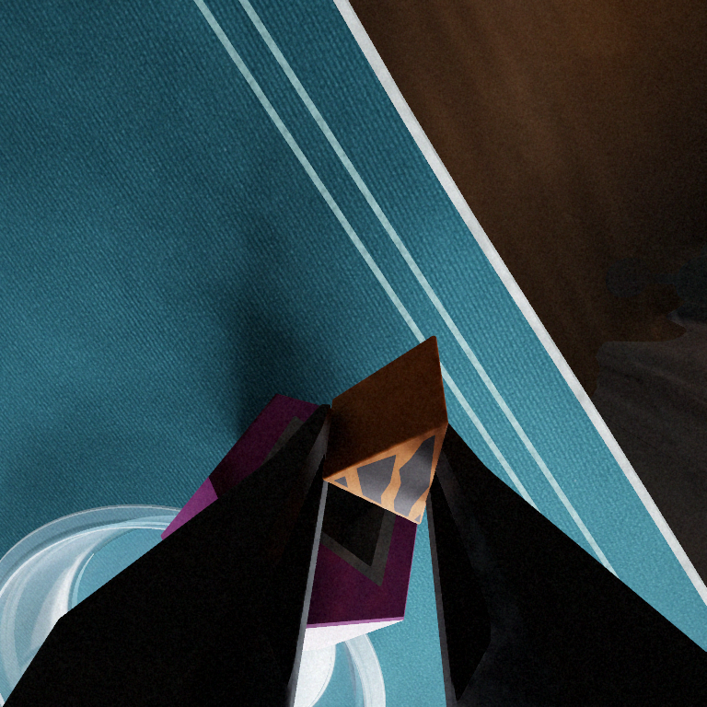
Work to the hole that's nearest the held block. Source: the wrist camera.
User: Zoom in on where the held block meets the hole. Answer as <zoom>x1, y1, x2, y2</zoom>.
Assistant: <zoom>140, 290, 500, 650</zoom>
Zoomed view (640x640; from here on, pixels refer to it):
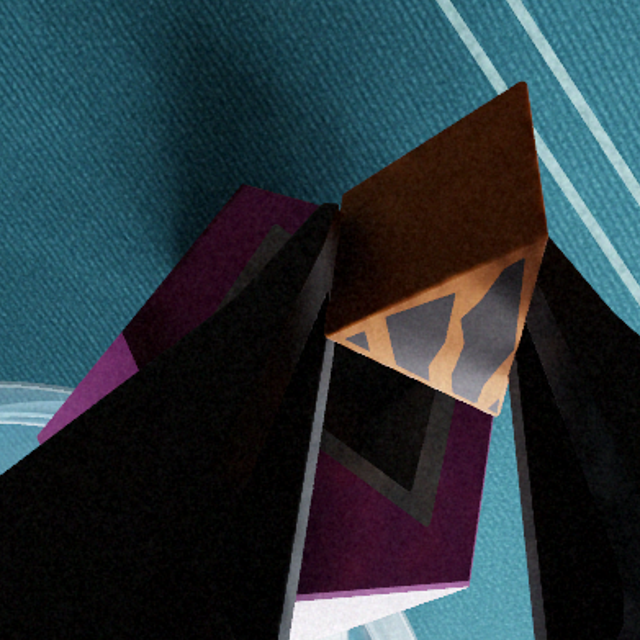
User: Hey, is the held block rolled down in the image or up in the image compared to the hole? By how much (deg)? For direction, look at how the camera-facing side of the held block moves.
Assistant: down, 19.7°
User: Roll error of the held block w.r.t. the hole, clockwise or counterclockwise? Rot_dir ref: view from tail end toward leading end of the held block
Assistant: counterclockwise
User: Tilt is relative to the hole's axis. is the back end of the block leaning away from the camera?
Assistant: yes
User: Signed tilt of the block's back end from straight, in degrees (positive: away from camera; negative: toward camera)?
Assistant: +1.6°
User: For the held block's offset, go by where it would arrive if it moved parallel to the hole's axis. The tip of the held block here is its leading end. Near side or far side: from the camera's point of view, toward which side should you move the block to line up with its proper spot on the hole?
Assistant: Near side
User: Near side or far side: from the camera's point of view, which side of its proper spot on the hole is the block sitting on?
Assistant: Far side
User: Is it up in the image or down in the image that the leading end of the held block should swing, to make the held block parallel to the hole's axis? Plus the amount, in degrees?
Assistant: down, 10.5°
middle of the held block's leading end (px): (417, 305)
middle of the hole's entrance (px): (344, 360)
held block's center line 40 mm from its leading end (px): (611, 221)
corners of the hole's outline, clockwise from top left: (287, 247), (441, 366), (411, 493), (222, 353)
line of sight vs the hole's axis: 41.4°
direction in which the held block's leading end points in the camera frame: [-0.69, 0.48, 0.55]
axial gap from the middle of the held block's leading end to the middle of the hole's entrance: 19.9 mm
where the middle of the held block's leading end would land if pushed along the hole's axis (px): (357, 351)
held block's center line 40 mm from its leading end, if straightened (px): (579, 182)
